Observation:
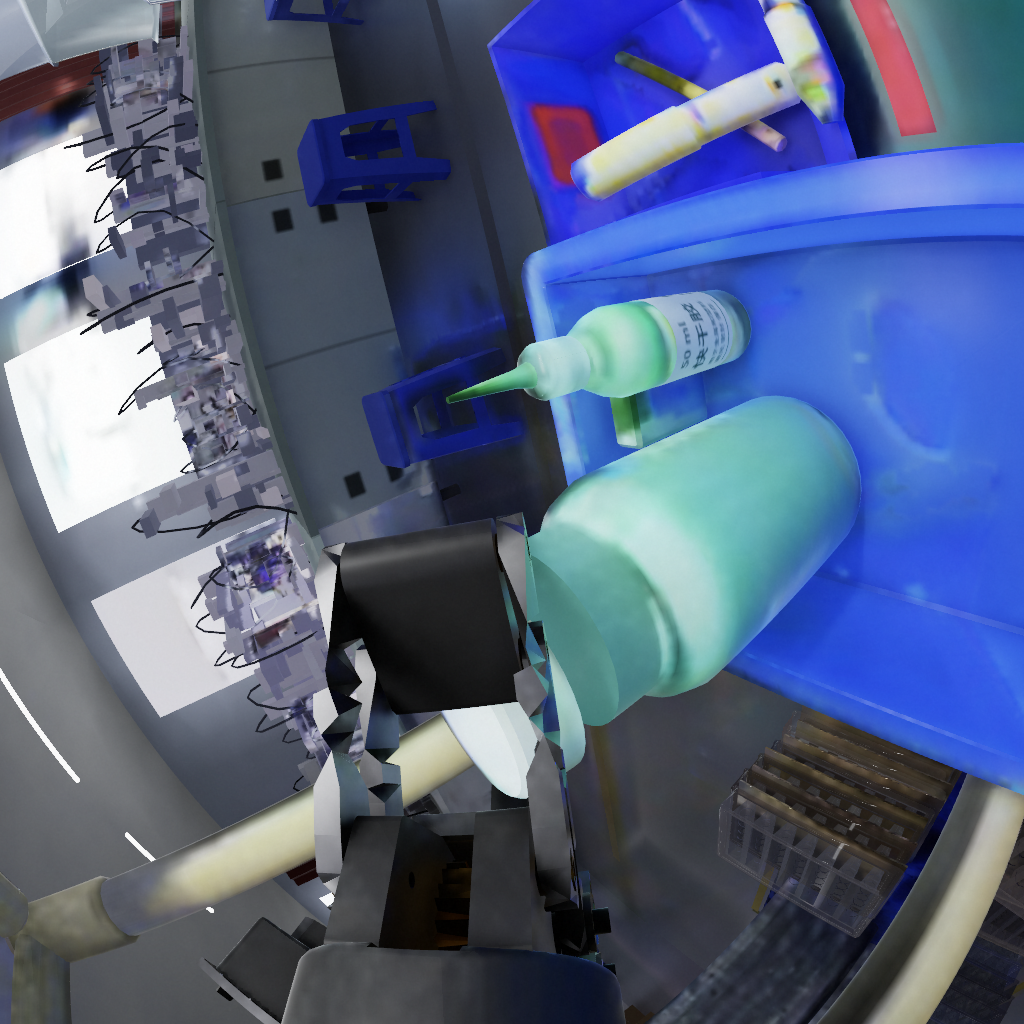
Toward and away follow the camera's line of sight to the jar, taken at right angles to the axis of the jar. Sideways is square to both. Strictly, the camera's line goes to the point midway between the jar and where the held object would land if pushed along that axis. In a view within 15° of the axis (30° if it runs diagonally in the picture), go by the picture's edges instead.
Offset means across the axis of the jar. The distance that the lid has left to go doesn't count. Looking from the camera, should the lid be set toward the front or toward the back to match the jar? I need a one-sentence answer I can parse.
It should be set toward the front.

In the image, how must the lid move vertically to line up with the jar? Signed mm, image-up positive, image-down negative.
+3.7 mm

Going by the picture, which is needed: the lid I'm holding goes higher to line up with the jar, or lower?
higher

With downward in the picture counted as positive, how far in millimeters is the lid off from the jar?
+3.7 mm

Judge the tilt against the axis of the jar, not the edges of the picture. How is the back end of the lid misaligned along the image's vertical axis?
Tilted up
